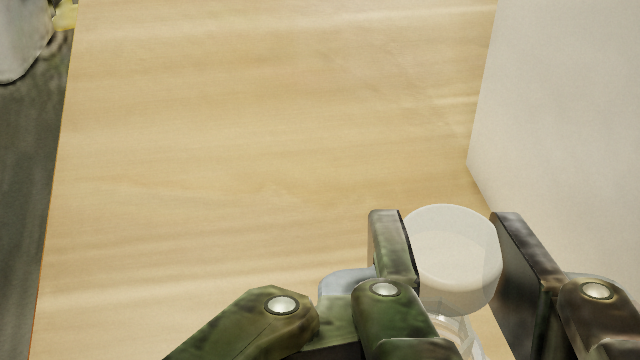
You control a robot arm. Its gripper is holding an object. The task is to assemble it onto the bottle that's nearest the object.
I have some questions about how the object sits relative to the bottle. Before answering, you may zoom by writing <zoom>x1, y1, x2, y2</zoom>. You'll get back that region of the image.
<zoom>360, 160, 560, 360</zoom>
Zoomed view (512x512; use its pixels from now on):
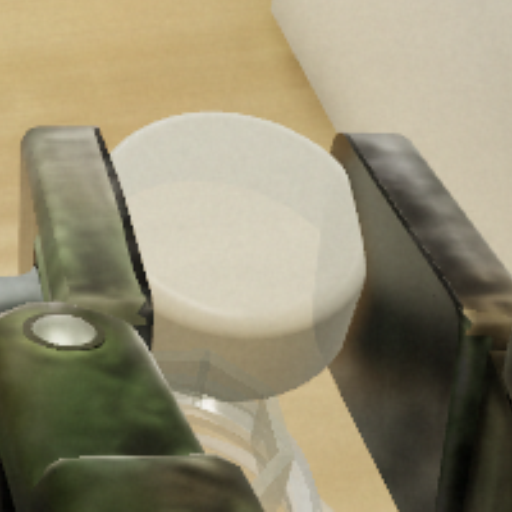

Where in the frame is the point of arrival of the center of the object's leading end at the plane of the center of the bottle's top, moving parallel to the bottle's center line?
(195, 381)

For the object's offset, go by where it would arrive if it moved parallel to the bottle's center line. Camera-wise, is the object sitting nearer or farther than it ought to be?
farther

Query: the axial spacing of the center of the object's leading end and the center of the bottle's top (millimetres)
13.9

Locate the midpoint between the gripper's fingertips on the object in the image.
(207, 216)

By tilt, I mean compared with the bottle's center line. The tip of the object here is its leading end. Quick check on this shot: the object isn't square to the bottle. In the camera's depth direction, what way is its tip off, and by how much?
Away from the camera, 5°

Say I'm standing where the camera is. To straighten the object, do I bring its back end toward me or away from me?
Away

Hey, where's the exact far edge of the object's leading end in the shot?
(234, 185)

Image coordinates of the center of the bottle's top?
(188, 426)

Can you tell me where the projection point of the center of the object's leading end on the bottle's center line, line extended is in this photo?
(207, 331)

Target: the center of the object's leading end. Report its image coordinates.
(214, 285)

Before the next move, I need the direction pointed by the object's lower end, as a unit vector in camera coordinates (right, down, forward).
[-0.02, 0.70, 0.72]

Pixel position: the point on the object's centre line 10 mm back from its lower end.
(230, 218)
